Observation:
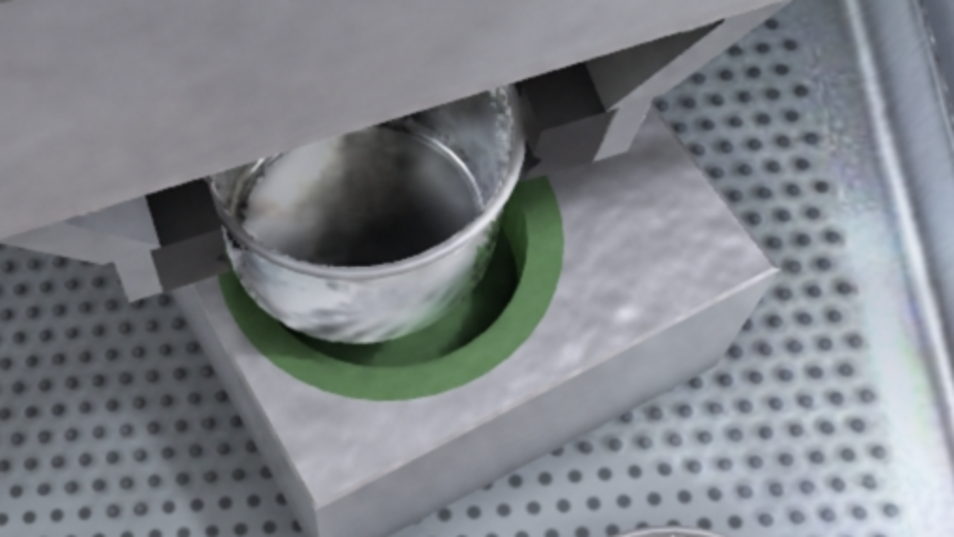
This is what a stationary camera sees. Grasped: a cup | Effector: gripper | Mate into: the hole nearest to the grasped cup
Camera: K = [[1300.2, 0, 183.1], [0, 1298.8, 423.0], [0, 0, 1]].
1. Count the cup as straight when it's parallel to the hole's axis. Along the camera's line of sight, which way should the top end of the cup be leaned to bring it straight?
Toward the camera
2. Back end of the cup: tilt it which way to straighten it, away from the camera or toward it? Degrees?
Toward the camera, 4°
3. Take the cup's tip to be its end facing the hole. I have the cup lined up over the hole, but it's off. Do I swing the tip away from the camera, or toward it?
Away from the camera.
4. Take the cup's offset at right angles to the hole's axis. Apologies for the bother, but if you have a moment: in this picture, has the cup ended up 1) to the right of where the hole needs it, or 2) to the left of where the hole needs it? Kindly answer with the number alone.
2
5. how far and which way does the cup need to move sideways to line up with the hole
3.8 mm right
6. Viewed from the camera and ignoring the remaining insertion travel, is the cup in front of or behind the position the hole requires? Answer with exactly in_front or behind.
in_front
